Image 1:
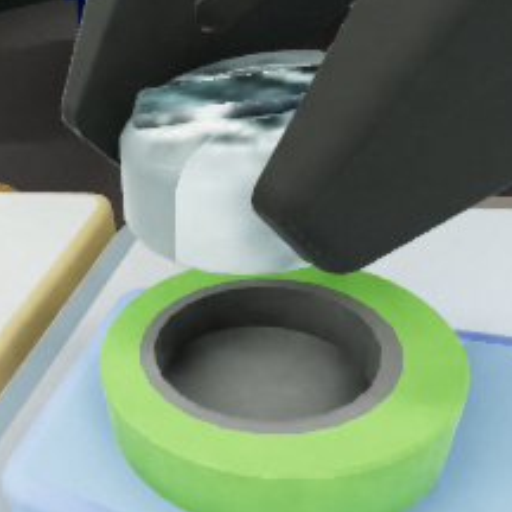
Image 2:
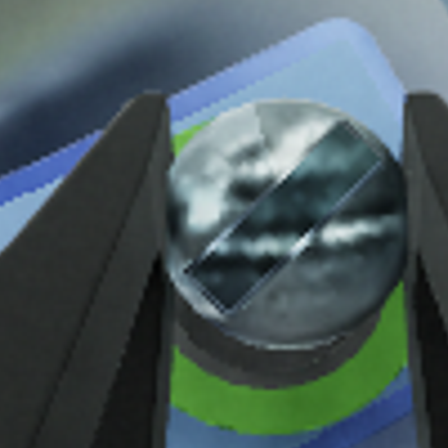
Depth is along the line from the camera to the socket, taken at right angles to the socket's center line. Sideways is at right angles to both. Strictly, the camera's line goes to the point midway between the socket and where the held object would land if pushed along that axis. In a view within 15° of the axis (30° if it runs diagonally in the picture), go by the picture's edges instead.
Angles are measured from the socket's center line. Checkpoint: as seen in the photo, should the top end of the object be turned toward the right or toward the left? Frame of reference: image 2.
right

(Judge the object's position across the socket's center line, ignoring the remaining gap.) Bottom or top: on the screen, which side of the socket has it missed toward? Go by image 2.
top
